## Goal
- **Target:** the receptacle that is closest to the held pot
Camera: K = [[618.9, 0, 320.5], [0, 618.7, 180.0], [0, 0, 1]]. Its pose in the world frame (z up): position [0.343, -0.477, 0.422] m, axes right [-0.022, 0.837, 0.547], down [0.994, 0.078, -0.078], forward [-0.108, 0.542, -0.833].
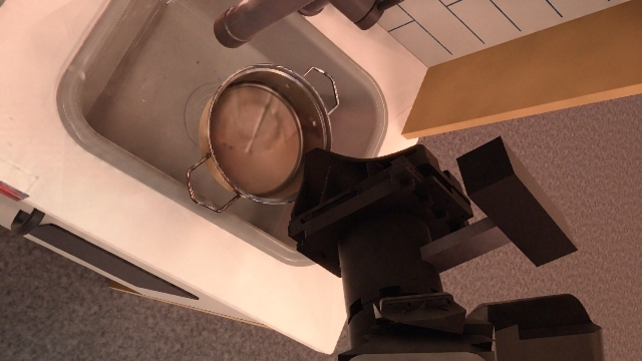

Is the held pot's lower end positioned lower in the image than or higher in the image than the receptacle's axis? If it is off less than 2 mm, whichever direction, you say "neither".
Lower
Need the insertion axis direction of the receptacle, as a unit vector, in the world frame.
[0.00, 0.00, -1.00]
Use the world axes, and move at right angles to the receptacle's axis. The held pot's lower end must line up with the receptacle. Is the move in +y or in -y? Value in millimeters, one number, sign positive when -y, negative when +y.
-2.4
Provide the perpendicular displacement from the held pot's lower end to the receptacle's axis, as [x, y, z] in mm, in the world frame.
[-28.4, 2.4, 0.0]
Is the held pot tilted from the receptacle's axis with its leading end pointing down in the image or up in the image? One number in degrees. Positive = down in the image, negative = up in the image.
0
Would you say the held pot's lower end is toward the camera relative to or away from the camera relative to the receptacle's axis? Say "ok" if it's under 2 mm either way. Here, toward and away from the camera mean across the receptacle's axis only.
Toward
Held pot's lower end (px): (253, 140)
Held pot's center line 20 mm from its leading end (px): (265, 136)
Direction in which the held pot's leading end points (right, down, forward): [-0.55, 0.08, 0.83]
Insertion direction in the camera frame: [-0.55, 0.08, 0.83]
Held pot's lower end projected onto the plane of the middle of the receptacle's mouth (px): (248, 141)
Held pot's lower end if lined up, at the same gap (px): (257, 103)
